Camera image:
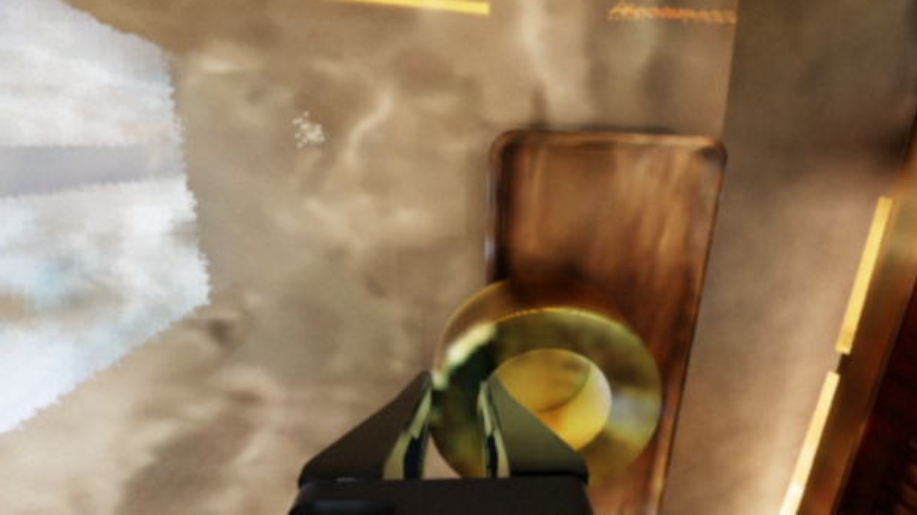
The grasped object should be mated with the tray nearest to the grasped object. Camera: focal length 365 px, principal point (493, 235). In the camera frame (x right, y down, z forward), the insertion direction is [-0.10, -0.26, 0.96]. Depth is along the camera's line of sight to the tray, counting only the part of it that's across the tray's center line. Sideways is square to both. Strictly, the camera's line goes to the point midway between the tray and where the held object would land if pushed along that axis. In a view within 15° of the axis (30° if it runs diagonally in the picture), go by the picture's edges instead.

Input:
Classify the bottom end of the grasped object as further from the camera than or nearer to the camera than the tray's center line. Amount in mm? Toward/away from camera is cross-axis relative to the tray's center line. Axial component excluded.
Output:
Nearer, 23 mm
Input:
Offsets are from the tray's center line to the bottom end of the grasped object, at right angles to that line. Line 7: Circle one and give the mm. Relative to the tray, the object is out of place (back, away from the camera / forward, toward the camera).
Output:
Forward, toward the camera, 23 mm
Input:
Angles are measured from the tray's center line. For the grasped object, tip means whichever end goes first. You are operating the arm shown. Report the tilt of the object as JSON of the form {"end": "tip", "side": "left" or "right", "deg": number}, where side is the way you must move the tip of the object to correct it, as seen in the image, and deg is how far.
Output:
{"end": "tip", "side": "left", "deg": 4}
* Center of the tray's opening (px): (589, 369)
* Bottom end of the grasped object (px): (533, 363)
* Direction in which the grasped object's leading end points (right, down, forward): [-0.05, -0.29, 0.96]
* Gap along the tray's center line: 8 mm
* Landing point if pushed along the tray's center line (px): (530, 355)
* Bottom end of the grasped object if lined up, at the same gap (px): (594, 378)
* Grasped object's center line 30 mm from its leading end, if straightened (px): (548, 405)
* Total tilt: 4°
